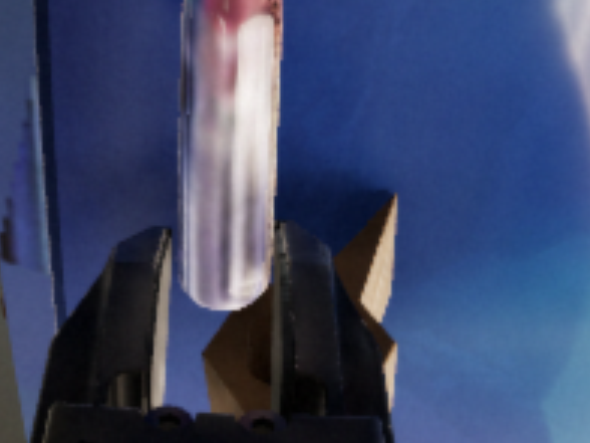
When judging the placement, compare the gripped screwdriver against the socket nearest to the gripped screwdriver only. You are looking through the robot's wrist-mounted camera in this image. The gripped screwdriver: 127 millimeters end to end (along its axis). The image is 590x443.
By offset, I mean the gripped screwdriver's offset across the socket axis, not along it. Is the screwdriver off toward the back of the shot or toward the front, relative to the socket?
Toward the back
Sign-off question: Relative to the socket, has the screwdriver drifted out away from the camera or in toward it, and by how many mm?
Out away from the camera, 4.8 mm
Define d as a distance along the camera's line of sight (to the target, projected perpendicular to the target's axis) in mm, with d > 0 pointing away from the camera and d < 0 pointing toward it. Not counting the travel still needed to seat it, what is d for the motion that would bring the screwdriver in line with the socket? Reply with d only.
-4.8
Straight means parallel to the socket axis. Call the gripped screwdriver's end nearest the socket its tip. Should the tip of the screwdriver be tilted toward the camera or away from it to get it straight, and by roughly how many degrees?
Away from the camera, 12°
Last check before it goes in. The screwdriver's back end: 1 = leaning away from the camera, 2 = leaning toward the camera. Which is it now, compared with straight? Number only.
1
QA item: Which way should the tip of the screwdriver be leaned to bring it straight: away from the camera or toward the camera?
The tip should be leaned 12° away from the camera.
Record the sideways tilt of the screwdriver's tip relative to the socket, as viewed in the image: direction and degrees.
Left, 5°
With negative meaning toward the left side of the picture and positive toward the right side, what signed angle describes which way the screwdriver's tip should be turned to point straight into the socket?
+5°
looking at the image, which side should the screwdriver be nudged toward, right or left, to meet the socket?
right
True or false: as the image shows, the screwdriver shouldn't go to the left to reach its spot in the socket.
True
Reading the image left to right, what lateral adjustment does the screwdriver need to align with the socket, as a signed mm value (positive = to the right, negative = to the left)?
+13.4 mm
